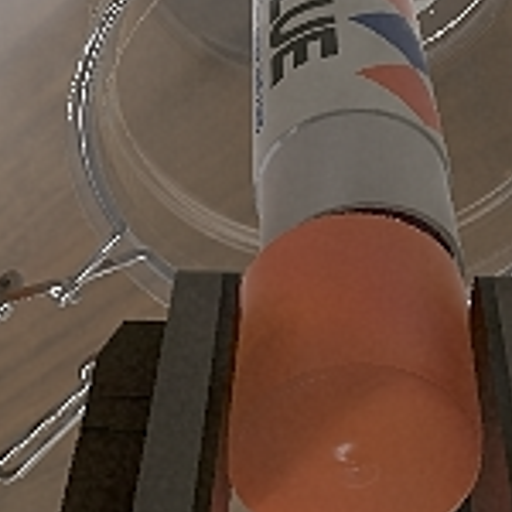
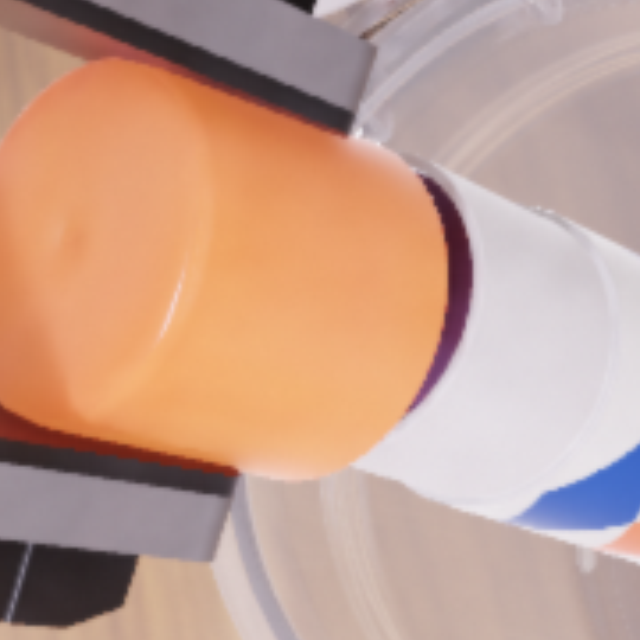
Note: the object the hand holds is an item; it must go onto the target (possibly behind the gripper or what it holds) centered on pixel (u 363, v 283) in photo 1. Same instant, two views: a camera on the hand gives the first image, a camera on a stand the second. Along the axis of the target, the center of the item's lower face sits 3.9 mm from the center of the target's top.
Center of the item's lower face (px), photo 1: [353, 306]
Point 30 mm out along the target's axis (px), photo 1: [385, 481]
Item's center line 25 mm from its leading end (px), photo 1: [355, 464]
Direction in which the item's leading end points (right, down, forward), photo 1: [-0.06, -0.44, 0.89]
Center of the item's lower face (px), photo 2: [311, 307]
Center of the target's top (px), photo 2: [348, 300]
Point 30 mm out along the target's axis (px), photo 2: [80, 194]
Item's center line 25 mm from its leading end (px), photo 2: [65, 236]
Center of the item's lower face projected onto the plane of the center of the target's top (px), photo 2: [342, 319]
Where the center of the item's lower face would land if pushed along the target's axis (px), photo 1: [350, 284]
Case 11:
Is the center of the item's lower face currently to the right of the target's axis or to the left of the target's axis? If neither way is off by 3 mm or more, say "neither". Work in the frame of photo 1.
neither
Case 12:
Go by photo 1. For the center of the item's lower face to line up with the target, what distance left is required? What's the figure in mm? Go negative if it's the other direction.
-1.6
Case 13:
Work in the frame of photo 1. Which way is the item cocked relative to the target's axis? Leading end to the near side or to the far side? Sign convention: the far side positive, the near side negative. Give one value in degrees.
4
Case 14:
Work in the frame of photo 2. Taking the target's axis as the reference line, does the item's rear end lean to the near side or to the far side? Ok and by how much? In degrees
Far side, 3°
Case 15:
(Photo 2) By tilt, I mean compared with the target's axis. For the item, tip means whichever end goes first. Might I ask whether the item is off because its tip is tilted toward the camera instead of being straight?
Yes
